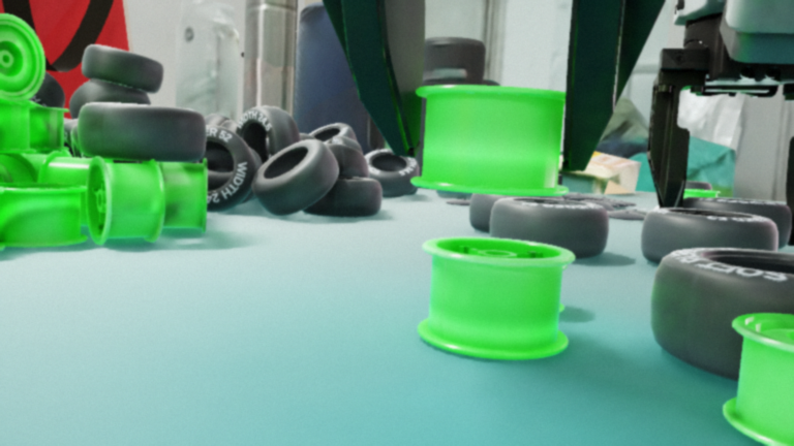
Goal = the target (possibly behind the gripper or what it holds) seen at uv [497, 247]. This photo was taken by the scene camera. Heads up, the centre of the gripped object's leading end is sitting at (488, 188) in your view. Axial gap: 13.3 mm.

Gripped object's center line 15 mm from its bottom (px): (493, 119)
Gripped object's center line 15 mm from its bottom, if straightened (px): (492, 119)
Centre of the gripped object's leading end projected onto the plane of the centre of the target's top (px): (484, 248)
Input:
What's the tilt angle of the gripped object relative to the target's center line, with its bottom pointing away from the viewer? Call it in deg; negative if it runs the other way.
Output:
0.7
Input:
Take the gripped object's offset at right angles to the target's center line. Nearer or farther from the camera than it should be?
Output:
nearer
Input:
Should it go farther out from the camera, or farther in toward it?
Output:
Farther out from the camera, 3.7 mm.
